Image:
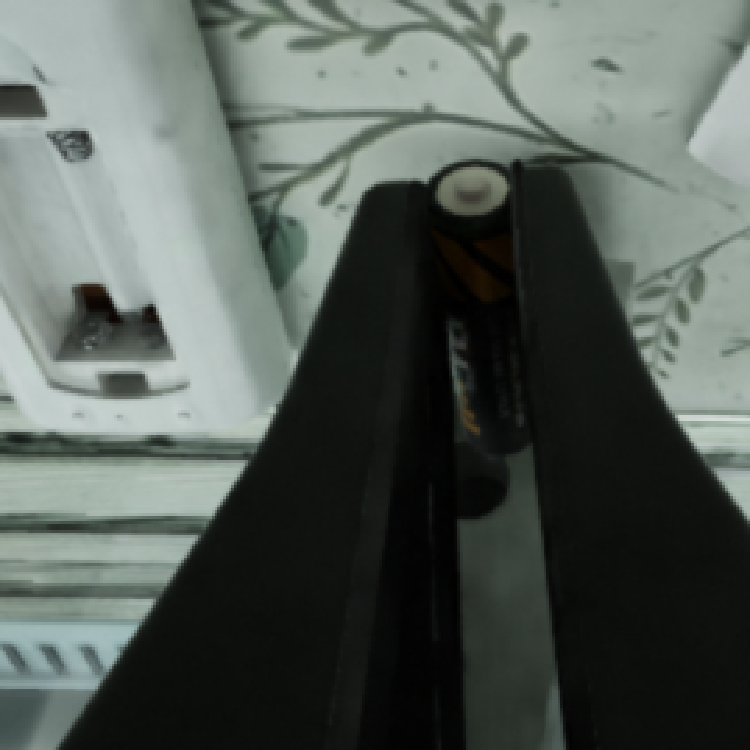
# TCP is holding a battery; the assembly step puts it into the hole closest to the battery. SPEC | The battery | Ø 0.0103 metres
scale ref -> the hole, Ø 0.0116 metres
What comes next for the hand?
Swing the battery's tail end 8° toward the viewer, pivoting on its leading end. Shift the battery 5.8 mm to the left and 2.4 mm toward the viewer. Then guide it straight in.
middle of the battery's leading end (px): [502, 426]
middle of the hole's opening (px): [469, 479]
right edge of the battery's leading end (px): [539, 418]
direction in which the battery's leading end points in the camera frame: [0.04, 0.67, 0.74]
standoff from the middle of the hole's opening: 9.2 mm
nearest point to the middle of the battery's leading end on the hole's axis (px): [462, 452]
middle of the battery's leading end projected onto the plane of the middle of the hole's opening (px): [506, 454]
